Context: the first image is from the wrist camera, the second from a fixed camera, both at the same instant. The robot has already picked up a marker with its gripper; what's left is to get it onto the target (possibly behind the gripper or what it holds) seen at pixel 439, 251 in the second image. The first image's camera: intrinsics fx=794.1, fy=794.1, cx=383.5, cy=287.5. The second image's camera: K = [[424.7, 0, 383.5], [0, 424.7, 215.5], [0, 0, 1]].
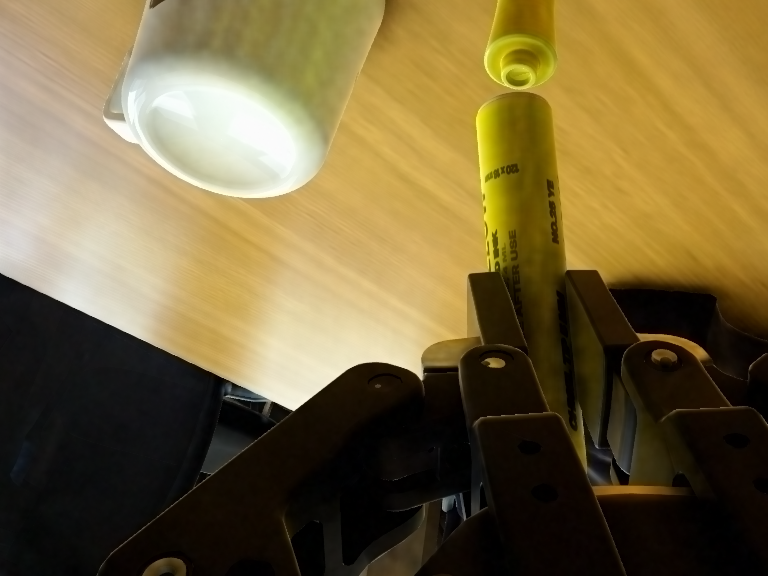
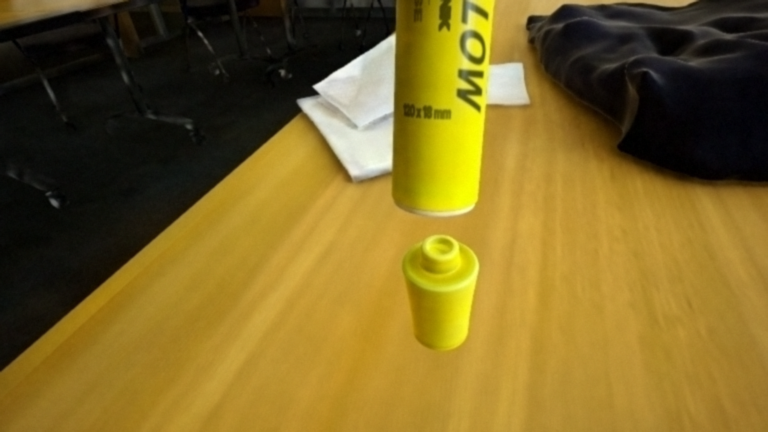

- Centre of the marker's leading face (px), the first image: (513, 111)
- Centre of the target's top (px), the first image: (519, 72)
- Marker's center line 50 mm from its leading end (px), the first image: (530, 306)
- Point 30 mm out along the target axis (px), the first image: (510, 163)
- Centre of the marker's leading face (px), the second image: (433, 202)
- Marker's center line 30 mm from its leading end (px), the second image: (442, 53)
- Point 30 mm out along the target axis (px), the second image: (439, 136)
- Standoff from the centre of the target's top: 15 mm
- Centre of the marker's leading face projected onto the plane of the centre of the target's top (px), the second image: (434, 255)
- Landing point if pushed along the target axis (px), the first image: (518, 66)

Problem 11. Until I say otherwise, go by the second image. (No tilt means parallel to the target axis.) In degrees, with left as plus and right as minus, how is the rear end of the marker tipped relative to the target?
-4°

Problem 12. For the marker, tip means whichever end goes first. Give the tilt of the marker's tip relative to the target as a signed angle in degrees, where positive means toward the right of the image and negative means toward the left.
-4°

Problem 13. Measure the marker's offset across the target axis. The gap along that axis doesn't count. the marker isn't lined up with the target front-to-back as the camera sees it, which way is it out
forward, toward the camera

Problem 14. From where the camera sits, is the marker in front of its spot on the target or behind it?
in front

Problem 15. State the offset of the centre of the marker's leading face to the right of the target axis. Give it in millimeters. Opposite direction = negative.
-1

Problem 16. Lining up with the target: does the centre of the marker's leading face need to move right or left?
Right

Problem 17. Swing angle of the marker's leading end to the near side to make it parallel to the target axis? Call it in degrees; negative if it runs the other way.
-14

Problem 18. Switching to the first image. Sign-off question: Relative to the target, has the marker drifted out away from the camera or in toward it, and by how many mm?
In toward the camera, 2 mm

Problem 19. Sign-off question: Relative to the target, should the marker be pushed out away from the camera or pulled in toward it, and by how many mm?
Out away from the camera, 2 mm
